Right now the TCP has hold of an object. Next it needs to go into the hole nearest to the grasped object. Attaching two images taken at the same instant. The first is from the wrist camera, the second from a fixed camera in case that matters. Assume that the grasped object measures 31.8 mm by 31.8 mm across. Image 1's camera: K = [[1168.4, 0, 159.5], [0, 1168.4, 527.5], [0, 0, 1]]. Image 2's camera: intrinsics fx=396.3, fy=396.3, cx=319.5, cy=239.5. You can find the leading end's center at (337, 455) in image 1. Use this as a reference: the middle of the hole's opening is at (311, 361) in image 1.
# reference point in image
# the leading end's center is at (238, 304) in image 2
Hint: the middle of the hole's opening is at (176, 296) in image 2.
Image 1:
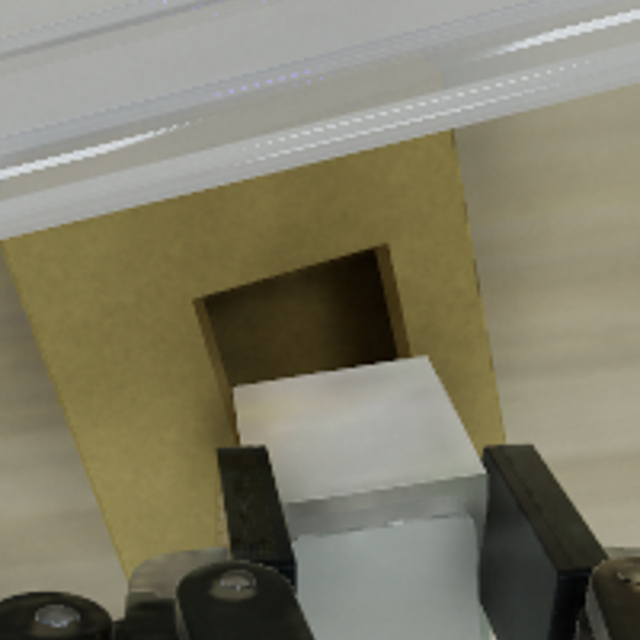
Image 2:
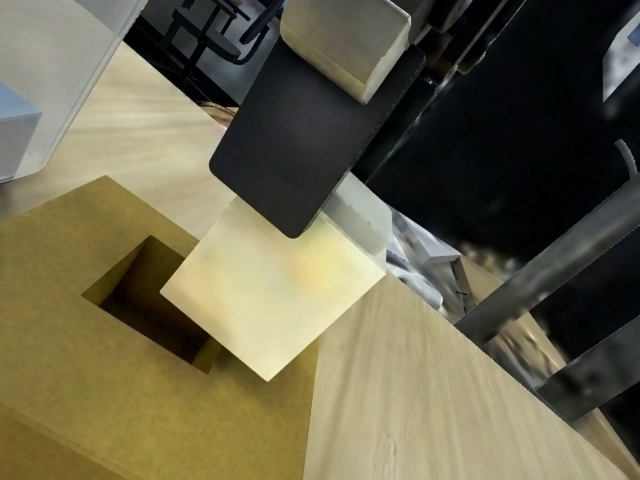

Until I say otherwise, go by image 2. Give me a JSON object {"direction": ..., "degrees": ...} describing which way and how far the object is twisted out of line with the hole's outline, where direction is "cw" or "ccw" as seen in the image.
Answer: {"direction": "cw", "degrees": 7.2}

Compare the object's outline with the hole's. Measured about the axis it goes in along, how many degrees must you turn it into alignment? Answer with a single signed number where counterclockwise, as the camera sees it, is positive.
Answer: +7.2 degrees

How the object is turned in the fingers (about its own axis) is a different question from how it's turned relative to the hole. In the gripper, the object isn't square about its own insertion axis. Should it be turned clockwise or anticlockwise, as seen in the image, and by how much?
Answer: clockwise, 8.2°

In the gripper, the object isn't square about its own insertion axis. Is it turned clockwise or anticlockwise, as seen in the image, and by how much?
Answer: anticlockwise, 8.2°

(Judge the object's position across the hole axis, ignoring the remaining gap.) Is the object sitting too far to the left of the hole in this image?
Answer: No

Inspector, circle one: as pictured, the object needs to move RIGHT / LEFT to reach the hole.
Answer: Left

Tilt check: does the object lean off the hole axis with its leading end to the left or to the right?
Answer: Left

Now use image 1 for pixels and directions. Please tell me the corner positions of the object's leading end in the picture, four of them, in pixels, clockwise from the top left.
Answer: (232, 386), (427, 354), (436, 519), (256, 546)

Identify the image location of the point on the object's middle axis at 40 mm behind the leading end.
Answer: (379, 592)

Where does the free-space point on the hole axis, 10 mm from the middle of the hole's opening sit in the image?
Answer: (318, 385)

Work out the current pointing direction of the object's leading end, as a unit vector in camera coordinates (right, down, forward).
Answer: [-0.02, -0.53, 0.84]

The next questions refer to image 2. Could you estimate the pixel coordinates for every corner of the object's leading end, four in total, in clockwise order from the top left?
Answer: (158, 292), (216, 244), (297, 313), (267, 383)

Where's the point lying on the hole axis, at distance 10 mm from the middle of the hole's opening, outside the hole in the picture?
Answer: (195, 271)

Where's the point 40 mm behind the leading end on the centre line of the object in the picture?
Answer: (341, 195)

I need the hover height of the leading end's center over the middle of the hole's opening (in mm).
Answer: 8.8 mm

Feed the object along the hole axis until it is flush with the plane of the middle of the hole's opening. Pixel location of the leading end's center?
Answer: (220, 325)

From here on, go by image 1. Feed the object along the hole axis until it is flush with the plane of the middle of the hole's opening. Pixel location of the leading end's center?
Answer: (331, 432)

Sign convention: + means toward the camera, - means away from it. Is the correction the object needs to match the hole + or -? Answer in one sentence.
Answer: The correction is +.

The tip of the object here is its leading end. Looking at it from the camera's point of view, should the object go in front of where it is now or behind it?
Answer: front

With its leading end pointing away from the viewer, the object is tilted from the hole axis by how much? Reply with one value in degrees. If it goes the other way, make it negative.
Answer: -2.1
